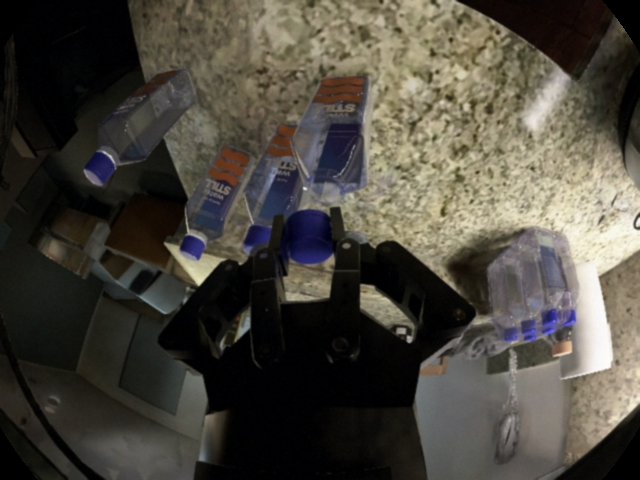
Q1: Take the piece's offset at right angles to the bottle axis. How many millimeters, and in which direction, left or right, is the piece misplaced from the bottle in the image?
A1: 4.3 mm, left
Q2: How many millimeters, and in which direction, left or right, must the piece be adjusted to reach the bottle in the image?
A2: 4.3 mm, right
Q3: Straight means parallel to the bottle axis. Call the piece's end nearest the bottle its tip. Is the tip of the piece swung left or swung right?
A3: It's swung left.
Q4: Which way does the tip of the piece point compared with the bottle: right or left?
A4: Left
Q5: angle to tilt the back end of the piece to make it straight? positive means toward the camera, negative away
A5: -7°
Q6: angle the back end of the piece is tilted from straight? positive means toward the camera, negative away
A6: +7°
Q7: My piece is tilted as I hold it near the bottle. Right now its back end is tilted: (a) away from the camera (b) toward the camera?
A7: b
